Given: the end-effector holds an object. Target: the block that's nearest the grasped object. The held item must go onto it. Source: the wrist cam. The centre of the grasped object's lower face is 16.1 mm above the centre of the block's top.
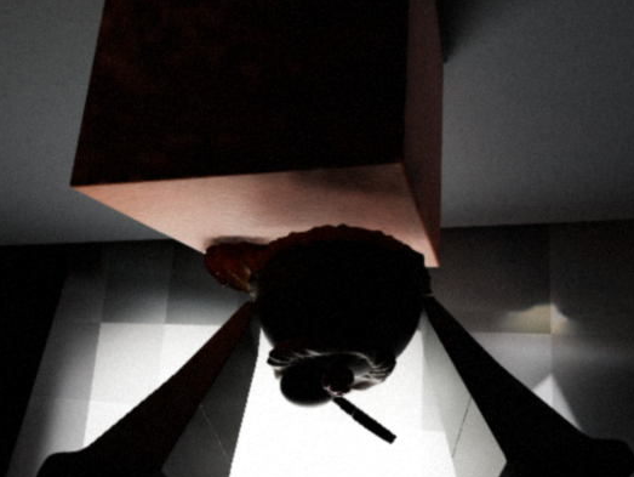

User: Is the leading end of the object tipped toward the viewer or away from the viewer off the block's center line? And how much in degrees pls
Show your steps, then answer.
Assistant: If it were straight, the object would be seen about 78° from end-on
It's seen about 57° from end-on
Its back end leans 78 - 57 = 21° toward the viewer, so its leading end points away from the viewer
Answer: Away, 21°
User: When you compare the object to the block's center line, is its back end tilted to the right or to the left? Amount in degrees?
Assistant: Right, 1°
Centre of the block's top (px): x=288, y=234
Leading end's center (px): x=340, y=280
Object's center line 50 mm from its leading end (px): x=338, y=417
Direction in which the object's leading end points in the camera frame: [0.00, -0.84, 0.54]
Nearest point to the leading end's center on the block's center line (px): x=285, y=277
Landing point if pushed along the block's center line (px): x=343, y=238
